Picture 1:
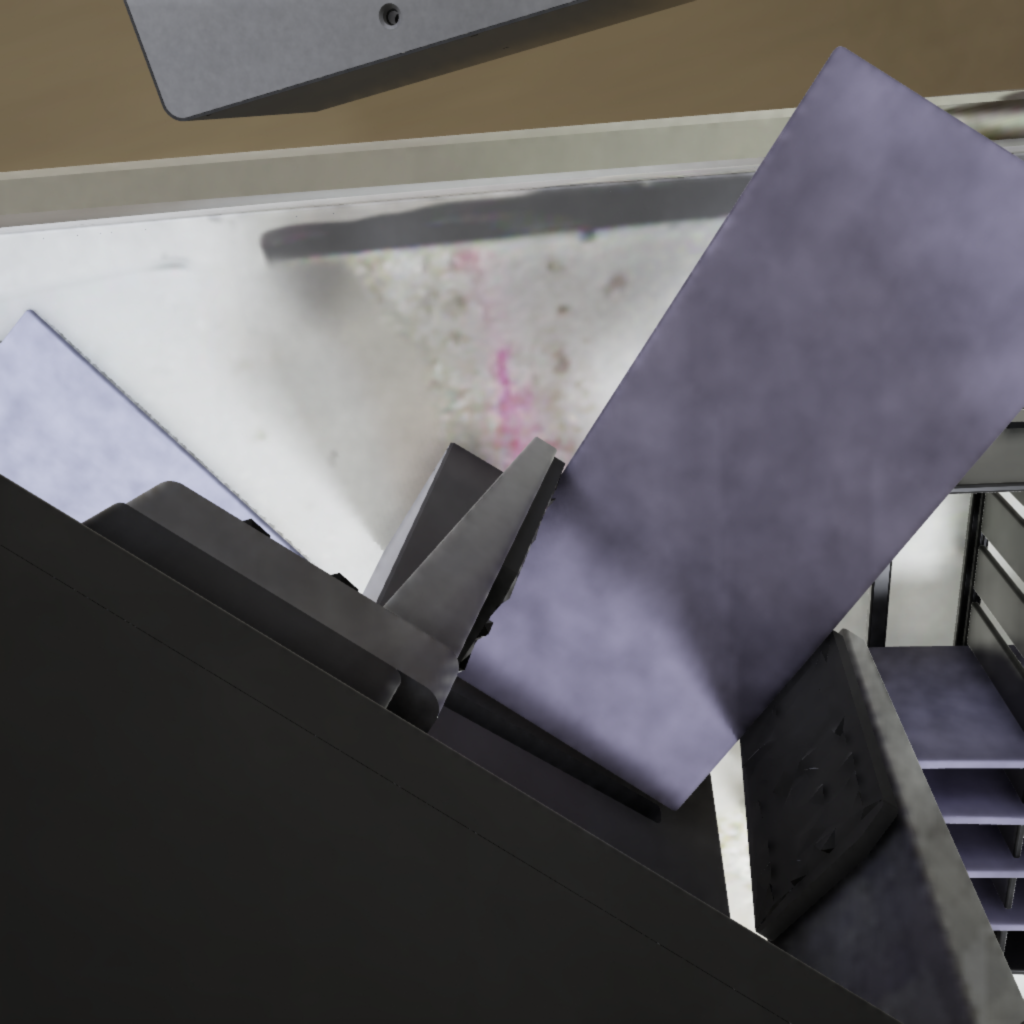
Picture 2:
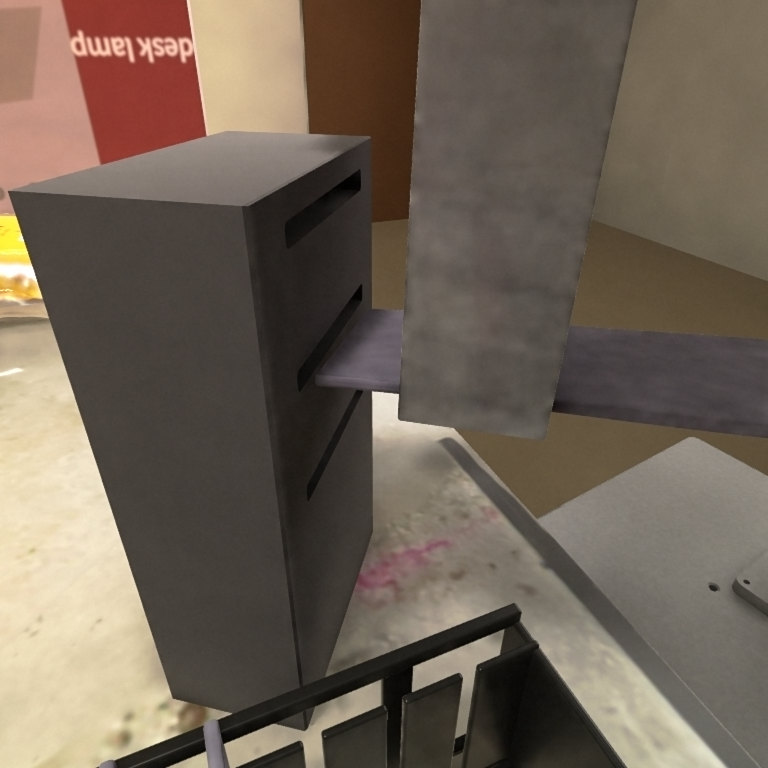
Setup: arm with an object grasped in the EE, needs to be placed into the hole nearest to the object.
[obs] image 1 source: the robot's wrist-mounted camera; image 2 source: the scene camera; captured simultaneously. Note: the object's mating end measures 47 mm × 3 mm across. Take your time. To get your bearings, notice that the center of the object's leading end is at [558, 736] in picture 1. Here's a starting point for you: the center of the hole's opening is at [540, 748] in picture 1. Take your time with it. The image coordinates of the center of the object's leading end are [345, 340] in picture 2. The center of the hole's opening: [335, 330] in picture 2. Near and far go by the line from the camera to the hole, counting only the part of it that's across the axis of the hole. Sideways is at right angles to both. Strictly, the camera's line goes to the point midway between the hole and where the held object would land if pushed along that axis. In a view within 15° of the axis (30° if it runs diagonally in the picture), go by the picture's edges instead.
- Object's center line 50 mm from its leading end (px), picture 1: [729, 506]
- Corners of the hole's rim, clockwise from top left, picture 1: [417, 671], [660, 805], [661, 826], [411, 688]
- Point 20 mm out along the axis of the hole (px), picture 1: [605, 666]
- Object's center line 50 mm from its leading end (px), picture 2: [574, 363]
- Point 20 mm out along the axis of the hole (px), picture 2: [421, 339]
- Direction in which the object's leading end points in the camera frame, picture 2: [-0.98, -0.11, 0.16]
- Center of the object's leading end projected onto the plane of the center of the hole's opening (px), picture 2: [333, 339]
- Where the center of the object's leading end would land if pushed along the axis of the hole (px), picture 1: [549, 747]

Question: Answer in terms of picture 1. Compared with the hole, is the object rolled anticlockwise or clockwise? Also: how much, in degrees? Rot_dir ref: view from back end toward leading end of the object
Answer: Clockwise, 7.2°

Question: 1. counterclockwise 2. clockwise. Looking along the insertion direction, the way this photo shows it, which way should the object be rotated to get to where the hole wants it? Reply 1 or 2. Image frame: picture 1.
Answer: 1

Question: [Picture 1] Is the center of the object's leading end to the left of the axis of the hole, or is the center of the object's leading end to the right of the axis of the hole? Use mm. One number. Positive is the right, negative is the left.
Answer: 1.0

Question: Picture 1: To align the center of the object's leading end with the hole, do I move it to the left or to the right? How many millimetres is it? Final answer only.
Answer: Left, 1.0 mm

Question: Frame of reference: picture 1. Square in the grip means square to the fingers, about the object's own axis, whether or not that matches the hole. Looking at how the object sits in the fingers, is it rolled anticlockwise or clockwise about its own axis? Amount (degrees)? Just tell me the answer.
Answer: Clockwise, 1.2°

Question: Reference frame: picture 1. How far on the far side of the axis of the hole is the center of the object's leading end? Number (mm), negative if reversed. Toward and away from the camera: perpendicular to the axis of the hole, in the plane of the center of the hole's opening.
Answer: 2.0

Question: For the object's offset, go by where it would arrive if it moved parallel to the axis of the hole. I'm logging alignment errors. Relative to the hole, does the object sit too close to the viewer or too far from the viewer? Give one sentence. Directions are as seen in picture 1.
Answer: It sits too far from the viewer.
